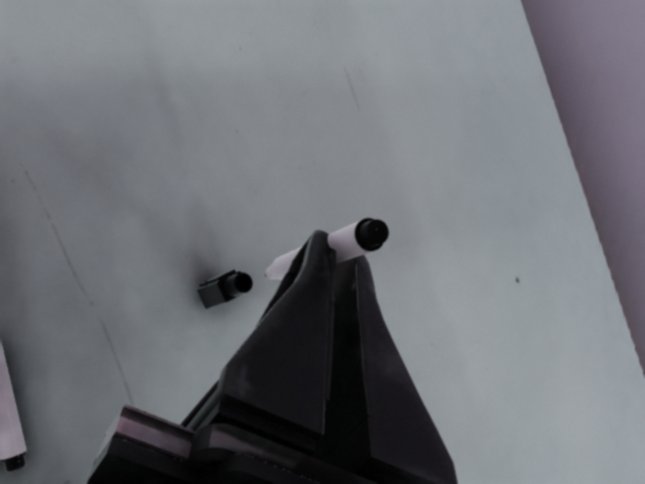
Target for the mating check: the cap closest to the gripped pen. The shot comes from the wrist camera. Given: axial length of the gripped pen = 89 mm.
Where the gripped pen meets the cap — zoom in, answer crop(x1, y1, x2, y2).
crop(200, 230, 320, 350)
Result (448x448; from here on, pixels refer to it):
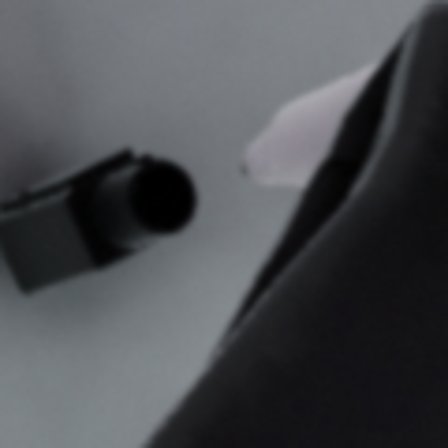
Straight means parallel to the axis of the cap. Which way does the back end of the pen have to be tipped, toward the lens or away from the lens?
Away from the lens
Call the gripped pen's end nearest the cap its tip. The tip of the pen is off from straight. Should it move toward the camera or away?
toward
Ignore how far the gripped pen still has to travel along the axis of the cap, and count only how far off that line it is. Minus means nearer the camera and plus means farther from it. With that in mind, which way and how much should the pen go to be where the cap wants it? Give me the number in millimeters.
+4 mm
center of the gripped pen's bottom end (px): (249, 167)
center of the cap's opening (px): (163, 196)
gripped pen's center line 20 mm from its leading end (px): (315, 141)
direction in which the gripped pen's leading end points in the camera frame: [-0.42, 0.18, 0.89]
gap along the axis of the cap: 26 mm
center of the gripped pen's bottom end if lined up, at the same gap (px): (274, 155)
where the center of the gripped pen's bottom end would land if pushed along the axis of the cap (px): (139, 208)
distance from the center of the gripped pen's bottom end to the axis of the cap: 4 mm
